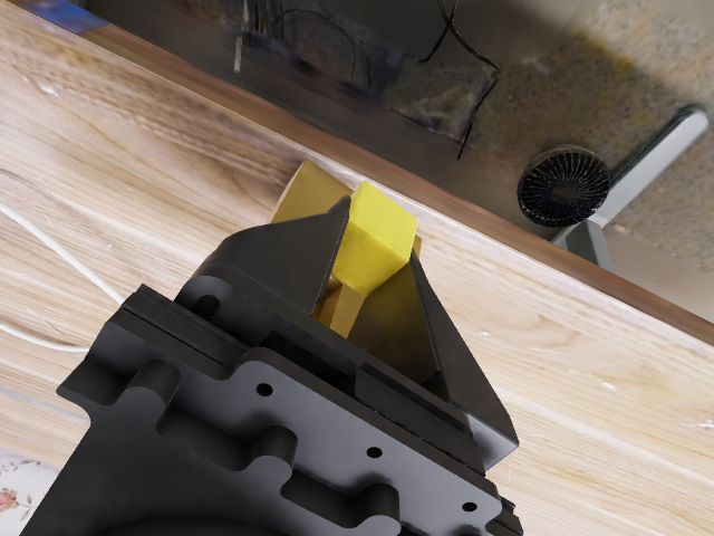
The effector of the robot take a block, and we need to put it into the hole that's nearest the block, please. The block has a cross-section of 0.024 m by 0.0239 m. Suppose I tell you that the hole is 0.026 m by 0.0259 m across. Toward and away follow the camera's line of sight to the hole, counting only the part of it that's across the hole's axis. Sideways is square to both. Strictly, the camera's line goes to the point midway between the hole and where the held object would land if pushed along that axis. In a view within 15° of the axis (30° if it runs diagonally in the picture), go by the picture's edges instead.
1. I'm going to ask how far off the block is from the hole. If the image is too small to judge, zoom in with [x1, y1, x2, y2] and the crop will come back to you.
[240, 200, 420, 380]
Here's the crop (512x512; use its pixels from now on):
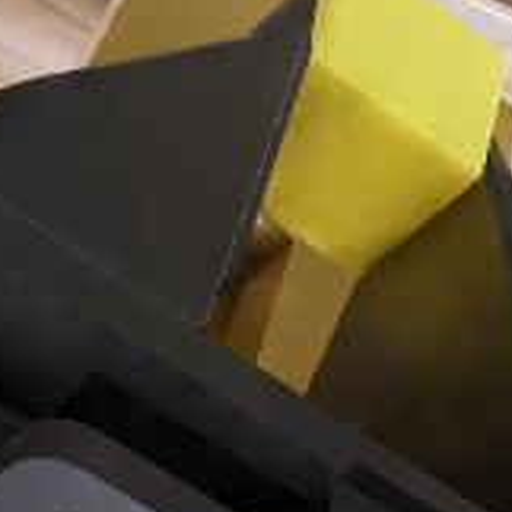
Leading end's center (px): [304, 166]
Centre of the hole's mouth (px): [195, 257]
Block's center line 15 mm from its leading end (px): [373, 98]
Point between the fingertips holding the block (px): [374, 92]
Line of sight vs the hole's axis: 43°
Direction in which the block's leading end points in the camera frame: [-0.56, 0.53, 0.64]
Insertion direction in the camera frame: [-0.56, 0.52, 0.65]
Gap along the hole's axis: 22 mm
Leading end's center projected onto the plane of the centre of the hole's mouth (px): [217, 252]
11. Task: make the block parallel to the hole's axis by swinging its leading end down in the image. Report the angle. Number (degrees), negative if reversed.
0
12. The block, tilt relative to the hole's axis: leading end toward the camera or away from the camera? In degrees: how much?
1° toward
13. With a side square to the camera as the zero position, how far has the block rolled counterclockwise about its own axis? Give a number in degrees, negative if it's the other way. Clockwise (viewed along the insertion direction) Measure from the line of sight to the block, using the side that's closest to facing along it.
16
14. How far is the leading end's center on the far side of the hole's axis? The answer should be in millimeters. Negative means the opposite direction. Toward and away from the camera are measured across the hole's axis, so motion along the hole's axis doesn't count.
4
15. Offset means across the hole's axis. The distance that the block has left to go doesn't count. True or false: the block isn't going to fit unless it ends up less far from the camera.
True
